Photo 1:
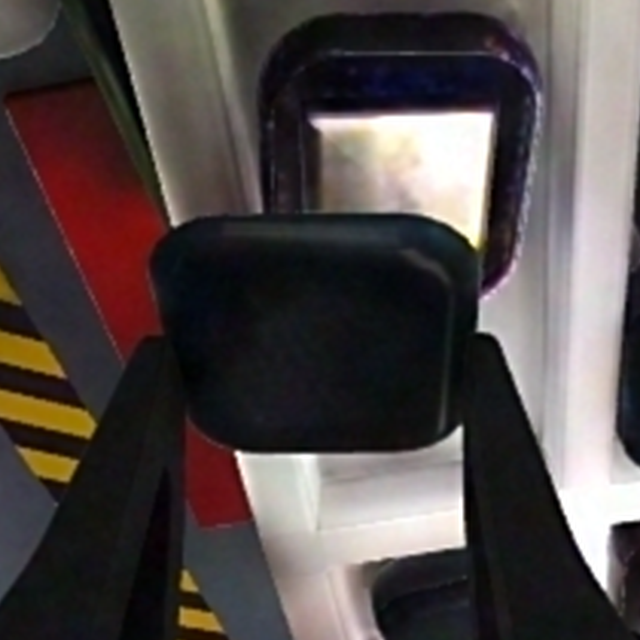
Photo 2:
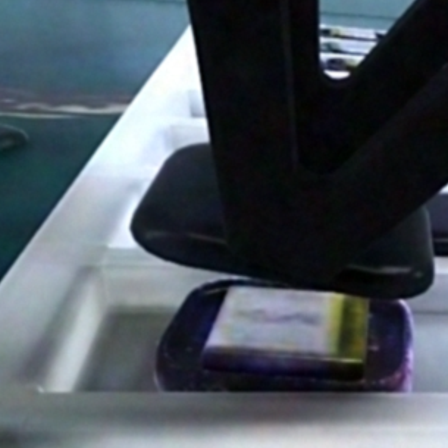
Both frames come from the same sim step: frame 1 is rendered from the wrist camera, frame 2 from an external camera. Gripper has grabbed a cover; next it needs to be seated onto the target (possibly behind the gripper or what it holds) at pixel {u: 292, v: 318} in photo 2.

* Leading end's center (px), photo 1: (321, 342)
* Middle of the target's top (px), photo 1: (399, 201)
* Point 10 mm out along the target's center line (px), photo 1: (408, 246)
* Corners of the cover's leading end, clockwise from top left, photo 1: (131, 213), (488, 209), (466, 440), (193, 443)
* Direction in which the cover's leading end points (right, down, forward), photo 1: [0.00, -0.81, 0.59]
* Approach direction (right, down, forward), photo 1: [-0.11, -0.72, 0.69]
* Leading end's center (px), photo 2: (294, 220)
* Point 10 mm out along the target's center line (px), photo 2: (293, 272)
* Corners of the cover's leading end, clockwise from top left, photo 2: (176, 144), (425, 195), (439, 312), (110, 254)
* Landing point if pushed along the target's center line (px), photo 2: (290, 355)
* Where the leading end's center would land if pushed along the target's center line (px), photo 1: (307, 213)
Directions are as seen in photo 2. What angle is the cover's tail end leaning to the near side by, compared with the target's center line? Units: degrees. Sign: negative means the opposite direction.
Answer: 6.8
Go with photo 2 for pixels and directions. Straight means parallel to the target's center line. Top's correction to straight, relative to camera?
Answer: 6.8° away from the camera.
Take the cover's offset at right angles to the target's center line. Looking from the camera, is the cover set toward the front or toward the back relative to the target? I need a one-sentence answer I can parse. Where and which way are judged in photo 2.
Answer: It is set toward the front.
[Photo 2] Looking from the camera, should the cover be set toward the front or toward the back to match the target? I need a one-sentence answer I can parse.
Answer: It should be set toward the back.
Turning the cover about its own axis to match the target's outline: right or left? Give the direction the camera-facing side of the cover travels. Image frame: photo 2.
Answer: Left
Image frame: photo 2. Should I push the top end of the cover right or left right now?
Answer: Left
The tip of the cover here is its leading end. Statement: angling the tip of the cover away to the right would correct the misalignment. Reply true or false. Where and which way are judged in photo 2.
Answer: true
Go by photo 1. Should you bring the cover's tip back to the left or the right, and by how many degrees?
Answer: The left, 6.9°
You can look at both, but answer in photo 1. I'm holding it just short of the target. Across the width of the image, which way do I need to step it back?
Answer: To the right.
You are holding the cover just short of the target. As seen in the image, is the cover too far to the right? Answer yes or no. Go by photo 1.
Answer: No
